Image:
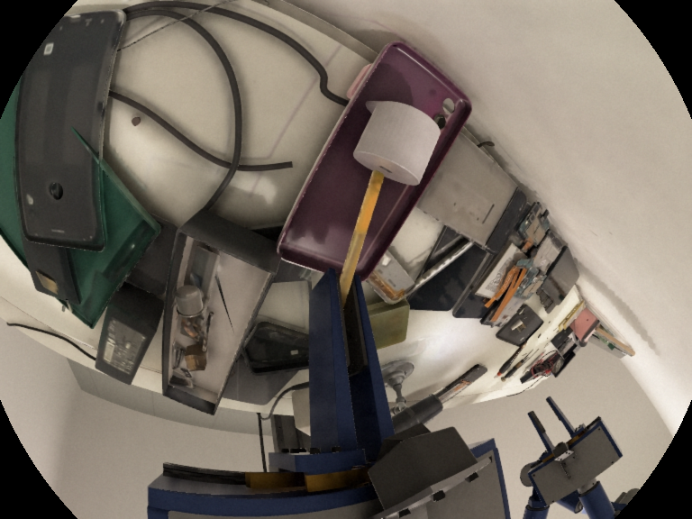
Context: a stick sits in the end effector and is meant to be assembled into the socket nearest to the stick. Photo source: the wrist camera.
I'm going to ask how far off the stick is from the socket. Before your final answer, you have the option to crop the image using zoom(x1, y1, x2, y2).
zoom(310, 140, 410, 240)
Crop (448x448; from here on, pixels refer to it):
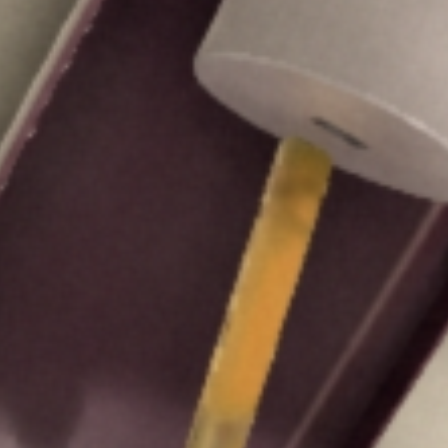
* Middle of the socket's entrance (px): (340, 133)
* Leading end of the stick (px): (308, 144)
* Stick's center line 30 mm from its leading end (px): (236, 378)
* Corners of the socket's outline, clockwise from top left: (307, 118), (324, 118), (372, 148), (355, 147)
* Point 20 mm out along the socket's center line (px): (270, 288)
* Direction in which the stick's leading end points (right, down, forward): [0.30, -0.95, -0.03]
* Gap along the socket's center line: 1.5 mm
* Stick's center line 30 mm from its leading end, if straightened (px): (207, 369)
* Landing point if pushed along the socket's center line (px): (313, 133)

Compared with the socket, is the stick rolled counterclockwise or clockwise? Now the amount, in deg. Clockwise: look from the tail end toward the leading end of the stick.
Can't tell exactly from this view: somewhere between 13 degrees clockwise and 21 degrees counterclockwise. I'd look again from closer, or from another side.

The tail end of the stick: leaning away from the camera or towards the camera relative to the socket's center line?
Towards

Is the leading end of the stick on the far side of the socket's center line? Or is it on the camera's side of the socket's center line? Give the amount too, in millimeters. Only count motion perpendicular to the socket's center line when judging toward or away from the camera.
Far side, 5.7 mm

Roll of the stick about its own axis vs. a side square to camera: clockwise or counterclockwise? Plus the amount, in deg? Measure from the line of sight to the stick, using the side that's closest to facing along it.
Unclear from this view: probably between 23 degrees clockwise and 12 degrees counterclockwise. A closer look or another angle would help.

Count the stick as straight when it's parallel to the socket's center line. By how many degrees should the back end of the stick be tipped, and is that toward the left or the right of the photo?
7°, toward the left.

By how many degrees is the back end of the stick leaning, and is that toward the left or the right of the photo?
7°, toward the right.
